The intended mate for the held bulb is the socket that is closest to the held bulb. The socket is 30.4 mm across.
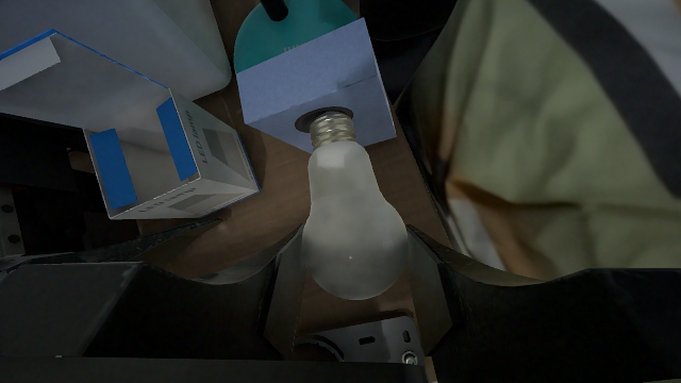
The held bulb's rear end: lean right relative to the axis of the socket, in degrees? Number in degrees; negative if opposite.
-1
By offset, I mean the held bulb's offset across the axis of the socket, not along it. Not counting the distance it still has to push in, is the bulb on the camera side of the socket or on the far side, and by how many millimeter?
On the camera side, 12.7 mm.
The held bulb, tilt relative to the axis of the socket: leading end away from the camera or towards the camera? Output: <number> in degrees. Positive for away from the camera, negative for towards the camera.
1
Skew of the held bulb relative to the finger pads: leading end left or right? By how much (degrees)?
11 degrees left
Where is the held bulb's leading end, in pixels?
[328, 114]
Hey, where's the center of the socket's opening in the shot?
[324, 121]
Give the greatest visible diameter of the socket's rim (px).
48
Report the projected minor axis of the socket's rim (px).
19
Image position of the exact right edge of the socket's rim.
[347, 116]
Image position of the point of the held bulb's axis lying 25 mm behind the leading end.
[337, 155]
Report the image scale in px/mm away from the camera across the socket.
0.6
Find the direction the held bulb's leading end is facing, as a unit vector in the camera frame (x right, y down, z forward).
[-0.19, -0.97, 0.13]
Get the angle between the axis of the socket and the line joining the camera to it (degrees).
67
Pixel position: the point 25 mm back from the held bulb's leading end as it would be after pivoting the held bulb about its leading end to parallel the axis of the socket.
[337, 155]
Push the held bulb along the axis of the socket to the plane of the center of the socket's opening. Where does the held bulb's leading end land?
[328, 111]
